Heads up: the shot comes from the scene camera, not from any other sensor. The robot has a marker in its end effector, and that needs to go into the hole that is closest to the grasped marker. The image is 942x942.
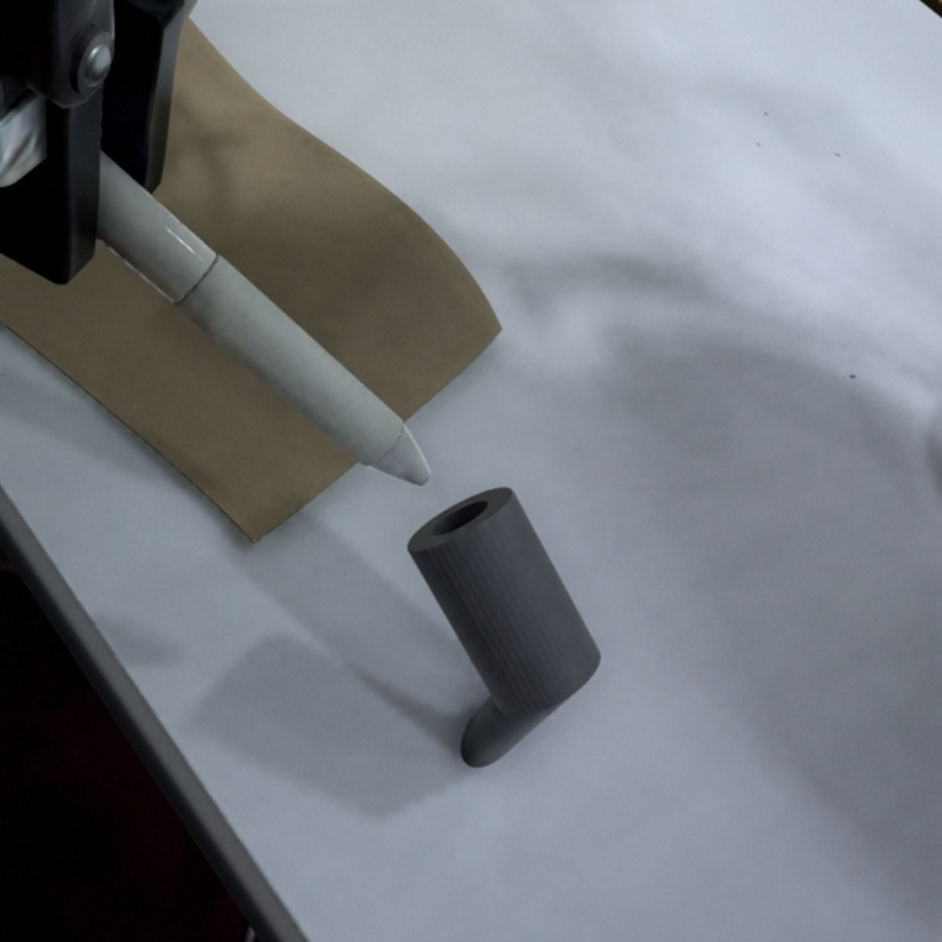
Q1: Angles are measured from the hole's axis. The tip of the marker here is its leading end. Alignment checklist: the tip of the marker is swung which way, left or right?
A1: right
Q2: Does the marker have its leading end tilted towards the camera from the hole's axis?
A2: No
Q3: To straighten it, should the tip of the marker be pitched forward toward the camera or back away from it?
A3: The tip should be pitched forward toward the camera.
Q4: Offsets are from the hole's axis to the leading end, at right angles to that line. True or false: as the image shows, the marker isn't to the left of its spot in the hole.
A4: False
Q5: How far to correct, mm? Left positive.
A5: -2 mm
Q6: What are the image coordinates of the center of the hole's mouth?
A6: [459, 518]
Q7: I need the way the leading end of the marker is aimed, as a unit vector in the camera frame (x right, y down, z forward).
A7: [0.66, 0.60, 0.46]
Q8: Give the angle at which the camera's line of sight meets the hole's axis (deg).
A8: 75°
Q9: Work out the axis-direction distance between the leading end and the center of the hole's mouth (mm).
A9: 10 mm
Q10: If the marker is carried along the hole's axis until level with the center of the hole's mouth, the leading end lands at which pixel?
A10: [450, 524]
